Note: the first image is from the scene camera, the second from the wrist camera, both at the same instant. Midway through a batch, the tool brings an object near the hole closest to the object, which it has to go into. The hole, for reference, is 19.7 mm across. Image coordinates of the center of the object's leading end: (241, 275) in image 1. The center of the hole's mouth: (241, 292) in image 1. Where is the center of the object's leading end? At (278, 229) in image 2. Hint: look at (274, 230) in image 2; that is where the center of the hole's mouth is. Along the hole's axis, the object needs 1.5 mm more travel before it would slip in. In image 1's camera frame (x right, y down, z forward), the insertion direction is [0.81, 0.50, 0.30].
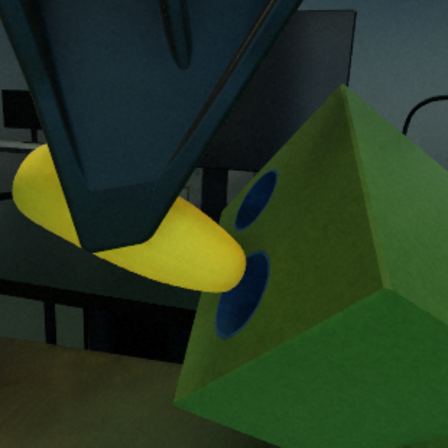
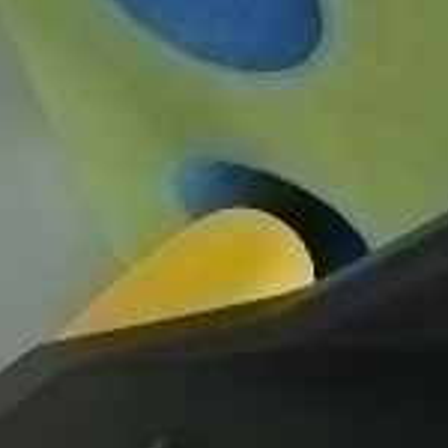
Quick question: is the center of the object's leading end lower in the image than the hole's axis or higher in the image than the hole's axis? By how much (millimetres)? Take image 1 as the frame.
Higher, 3.4 mm
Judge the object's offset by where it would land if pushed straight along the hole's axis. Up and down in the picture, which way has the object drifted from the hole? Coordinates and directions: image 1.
Up
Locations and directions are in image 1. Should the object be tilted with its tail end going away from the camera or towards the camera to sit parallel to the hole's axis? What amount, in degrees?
Towards, 6.5 degrees
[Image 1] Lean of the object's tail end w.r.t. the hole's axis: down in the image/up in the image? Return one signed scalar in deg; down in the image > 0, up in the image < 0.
2.5
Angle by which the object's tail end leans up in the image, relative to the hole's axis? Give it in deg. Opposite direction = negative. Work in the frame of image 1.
-2.5
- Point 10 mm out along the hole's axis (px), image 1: (203, 272)
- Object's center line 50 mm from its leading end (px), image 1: (25, 169)
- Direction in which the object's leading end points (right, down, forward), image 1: [0.87, 0.46, 0.20]
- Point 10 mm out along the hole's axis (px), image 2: (226, 318)
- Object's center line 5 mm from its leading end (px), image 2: (247, 271)
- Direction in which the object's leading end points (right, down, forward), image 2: [0.56, -0.63, 0.54]
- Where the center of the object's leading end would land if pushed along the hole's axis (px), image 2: (285, 216)
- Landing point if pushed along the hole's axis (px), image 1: (246, 278)
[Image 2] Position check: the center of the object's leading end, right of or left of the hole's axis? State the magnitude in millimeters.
Right, 0.2 mm
